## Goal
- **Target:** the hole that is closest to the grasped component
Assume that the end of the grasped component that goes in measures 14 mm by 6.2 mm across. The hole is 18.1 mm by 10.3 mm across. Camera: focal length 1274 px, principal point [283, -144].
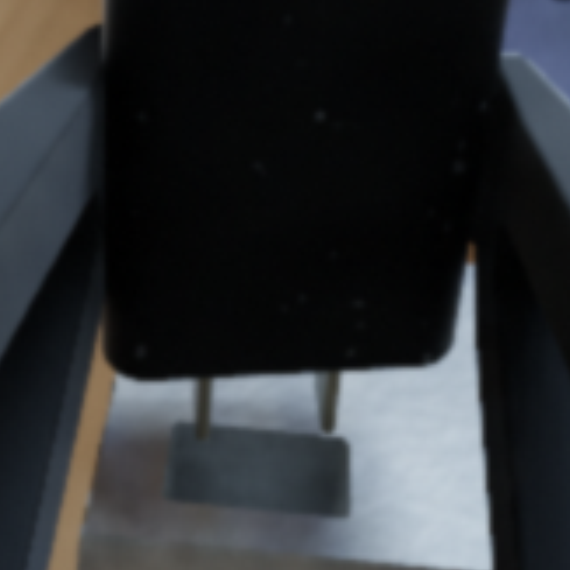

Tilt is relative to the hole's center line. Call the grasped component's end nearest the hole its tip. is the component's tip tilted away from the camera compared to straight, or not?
yes
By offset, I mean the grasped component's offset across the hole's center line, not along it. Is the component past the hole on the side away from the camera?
Yes
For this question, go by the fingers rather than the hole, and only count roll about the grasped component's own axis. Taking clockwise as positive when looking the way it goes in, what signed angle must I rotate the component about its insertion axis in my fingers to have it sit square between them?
10°
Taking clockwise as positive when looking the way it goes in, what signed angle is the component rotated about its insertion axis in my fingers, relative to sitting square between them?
-10°
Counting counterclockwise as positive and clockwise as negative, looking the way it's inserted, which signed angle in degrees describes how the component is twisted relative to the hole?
9°
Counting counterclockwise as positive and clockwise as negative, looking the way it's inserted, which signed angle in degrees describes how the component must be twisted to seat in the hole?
-9°
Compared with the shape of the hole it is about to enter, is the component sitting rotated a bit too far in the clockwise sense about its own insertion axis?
No
